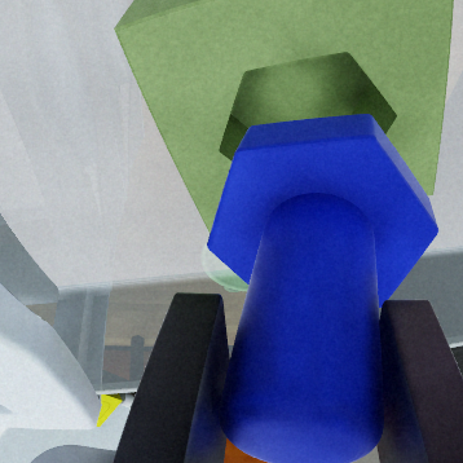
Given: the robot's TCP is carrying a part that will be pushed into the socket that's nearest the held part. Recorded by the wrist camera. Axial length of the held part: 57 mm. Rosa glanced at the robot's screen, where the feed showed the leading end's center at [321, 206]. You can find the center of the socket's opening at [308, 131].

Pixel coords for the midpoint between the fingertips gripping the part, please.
[302, 350]
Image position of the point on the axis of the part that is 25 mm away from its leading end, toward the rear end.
[314, 281]
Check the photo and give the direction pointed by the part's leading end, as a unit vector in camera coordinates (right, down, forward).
[0.05, -0.65, 0.76]
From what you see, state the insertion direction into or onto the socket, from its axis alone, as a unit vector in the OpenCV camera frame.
[-0.18, -0.80, 0.57]
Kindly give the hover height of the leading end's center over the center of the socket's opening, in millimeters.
32.9
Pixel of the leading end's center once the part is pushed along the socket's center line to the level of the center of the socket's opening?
[301, 124]
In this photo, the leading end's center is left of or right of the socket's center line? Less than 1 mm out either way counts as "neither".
Left
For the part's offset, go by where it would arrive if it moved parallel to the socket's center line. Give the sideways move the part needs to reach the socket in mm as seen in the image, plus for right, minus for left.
+1.3 mm
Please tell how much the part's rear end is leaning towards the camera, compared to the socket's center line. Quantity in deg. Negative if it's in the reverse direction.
16
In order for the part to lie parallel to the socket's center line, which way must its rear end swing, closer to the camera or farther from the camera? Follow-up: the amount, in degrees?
16 deg farther
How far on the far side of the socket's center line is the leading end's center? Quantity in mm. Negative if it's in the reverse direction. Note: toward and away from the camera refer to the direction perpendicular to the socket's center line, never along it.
-2.9
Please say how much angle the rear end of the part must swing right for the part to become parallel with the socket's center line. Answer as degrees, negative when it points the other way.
10
